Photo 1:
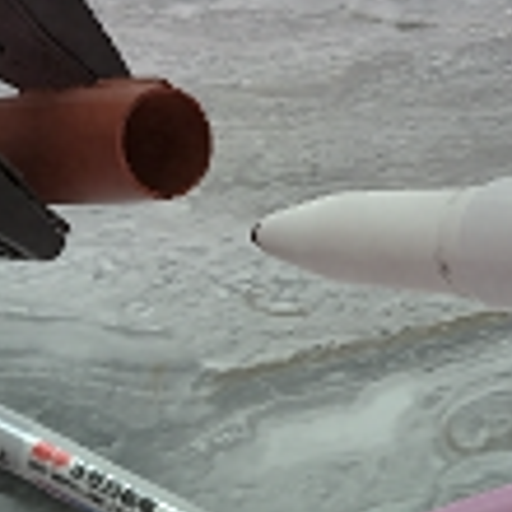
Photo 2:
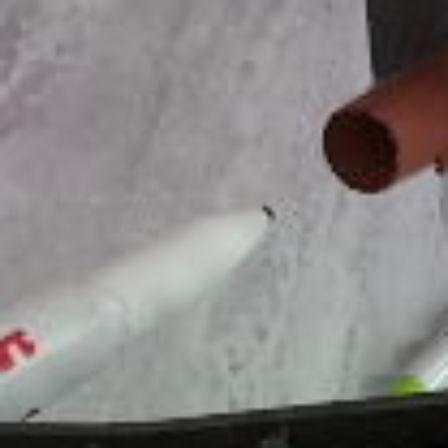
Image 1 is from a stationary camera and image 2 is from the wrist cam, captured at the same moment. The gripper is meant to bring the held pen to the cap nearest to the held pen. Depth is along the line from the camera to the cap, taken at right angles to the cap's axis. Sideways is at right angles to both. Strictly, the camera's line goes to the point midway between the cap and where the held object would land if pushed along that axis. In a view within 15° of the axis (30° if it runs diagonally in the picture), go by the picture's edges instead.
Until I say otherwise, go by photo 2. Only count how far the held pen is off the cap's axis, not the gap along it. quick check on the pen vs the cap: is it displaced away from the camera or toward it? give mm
away from the camera, 10 mm
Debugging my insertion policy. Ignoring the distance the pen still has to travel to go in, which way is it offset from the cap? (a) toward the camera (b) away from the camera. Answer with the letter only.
b
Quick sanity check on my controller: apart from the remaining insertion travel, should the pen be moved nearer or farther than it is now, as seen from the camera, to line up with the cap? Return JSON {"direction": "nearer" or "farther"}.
{"direction": "nearer"}
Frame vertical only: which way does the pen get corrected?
Toward the top
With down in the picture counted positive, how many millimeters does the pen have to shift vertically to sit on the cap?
-1 mm
